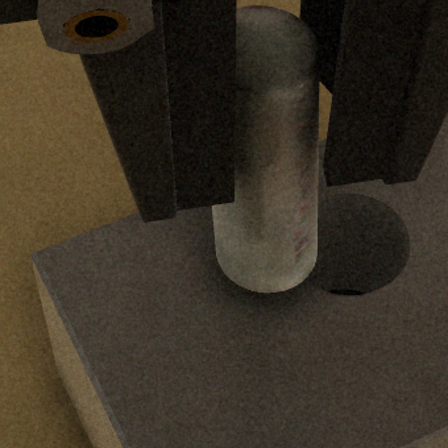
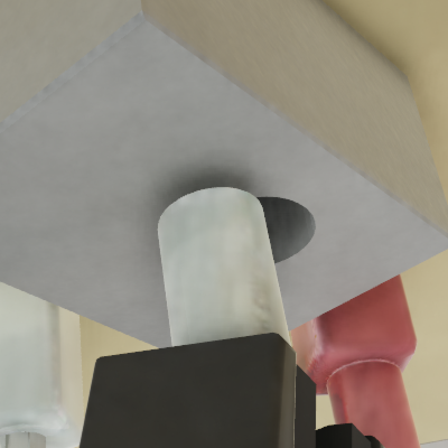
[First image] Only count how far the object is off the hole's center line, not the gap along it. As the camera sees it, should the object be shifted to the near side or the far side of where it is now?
the far side

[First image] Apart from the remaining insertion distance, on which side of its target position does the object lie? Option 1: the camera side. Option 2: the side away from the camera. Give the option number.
1

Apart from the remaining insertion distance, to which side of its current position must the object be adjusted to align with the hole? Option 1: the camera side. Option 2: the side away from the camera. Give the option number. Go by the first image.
2

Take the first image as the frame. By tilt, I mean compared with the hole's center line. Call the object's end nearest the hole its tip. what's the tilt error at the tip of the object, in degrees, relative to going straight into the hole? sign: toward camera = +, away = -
+2°

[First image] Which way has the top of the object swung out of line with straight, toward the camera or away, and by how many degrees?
Away from the camera, 2°

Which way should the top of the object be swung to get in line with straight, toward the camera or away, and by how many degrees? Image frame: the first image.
Toward the camera, 2°

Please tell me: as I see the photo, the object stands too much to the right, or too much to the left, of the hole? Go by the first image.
Too much to the left

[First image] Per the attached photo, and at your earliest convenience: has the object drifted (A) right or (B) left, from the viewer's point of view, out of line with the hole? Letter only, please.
B
